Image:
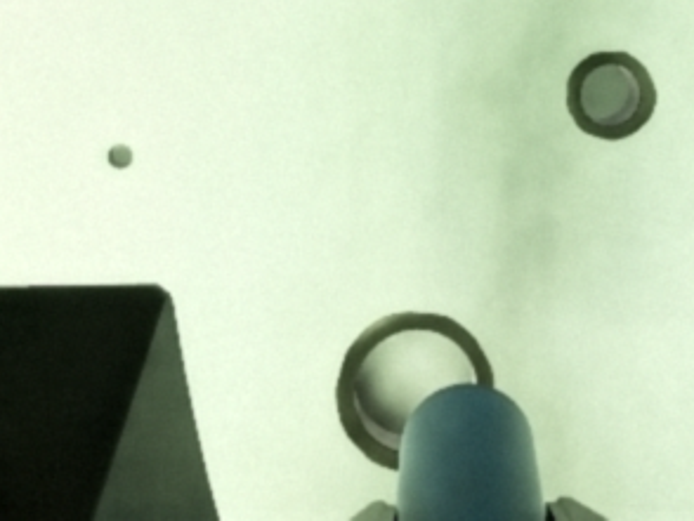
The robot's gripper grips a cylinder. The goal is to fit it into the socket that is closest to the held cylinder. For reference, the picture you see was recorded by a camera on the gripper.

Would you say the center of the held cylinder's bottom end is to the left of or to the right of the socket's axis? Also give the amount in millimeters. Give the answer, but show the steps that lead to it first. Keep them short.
Leading end at [467, 449], socket at [416, 392]
Gap along the axis ≈ 29.0 mm
Pushed straight in, it lands at [450, 377]
Its miss has a component of 36.4 px to the right
Scale that way ≈ 7.24 px/mm
Offset = 36.4 / 7.24 = 5.0 mm
Final answer: Right, 5.0 mm
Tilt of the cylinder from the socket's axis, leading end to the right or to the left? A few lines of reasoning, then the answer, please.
Leading end at [467, 449]
10 mm back along its center line: [468, 482]
If it were straight, that would be at [474, 479]
The difference has a component of 6.4 px to the left
At about 8.89 px/mm, that's 6.4 / 8.89 = 0.7 mm
Its rear end leans asin(0.7 / 10) = 4° that way, so its leading end points to the right
Final answer: Right
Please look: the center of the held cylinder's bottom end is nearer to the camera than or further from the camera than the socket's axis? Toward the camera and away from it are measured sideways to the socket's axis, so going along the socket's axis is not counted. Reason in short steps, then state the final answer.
Leading end at [467, 449], socket at [416, 392]
Gap along the axis ≈ 29.0 mm
Pushed straight in, it lands at [450, 377]
Its miss has a component of 6.8 px nearer to the camera
Scale that way ≈ 7.28 px/mm
Offset = 6.8 / 7.28 = 0.9 mm
Final answer: Nearer
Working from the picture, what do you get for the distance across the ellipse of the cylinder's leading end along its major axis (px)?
136 px
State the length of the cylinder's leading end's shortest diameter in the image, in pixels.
132 px
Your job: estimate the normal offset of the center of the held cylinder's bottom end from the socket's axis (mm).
5.1 mm
